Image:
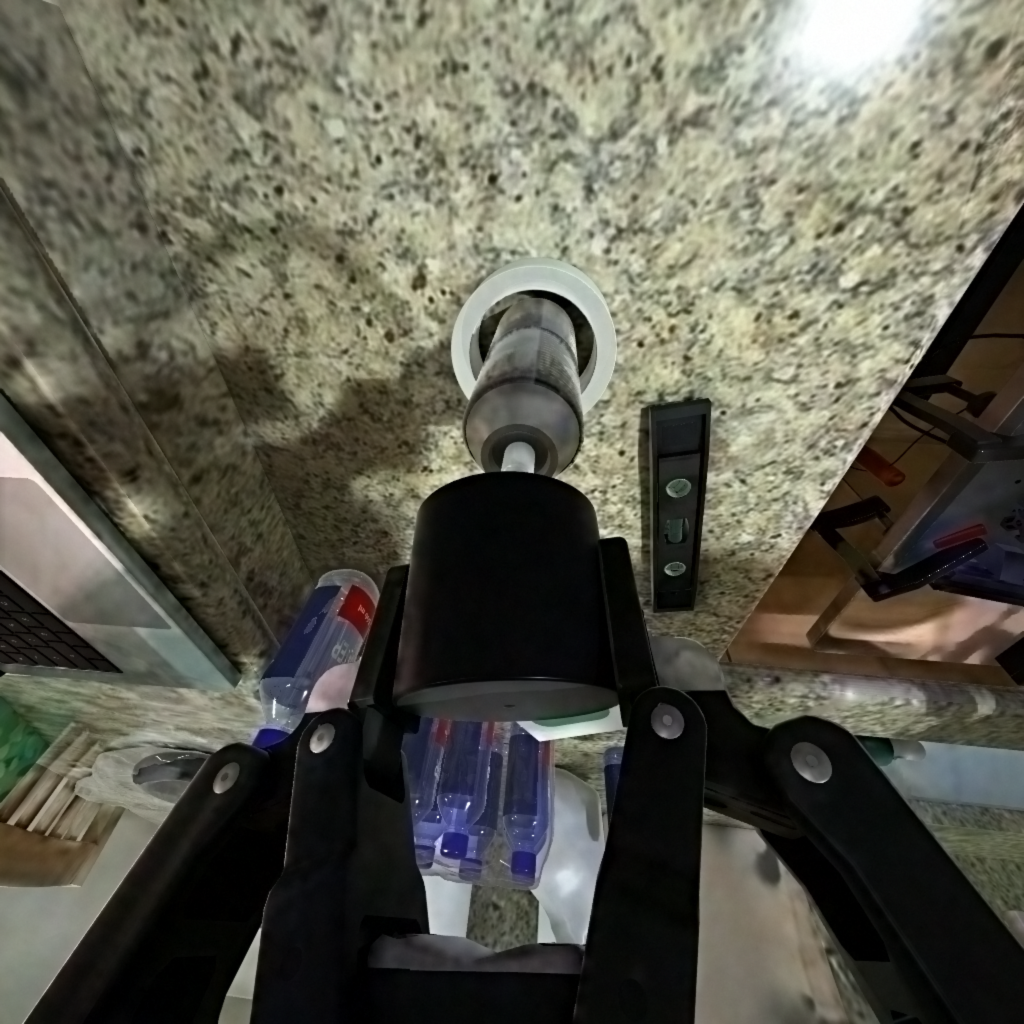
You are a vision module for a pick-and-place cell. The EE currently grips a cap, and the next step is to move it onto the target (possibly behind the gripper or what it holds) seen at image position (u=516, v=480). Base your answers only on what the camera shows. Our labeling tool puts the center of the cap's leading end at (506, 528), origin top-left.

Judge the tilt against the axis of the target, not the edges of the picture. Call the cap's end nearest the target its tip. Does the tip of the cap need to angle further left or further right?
Further right
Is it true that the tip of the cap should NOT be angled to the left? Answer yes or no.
yes
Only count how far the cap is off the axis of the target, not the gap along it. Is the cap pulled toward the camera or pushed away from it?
pulled
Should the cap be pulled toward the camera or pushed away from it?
pushed
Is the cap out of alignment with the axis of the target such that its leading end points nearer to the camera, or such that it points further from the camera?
Nearer
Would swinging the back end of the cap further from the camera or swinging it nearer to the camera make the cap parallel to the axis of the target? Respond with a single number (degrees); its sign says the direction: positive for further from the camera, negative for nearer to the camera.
-14.7
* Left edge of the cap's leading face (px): (416, 525)
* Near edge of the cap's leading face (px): (518, 470)
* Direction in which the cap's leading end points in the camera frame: [-0.02, -0.82, 0.57]
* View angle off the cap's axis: 57.5 degrees
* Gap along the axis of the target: 32 mm
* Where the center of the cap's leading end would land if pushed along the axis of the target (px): (515, 466)
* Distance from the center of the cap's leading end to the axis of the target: 6 mm
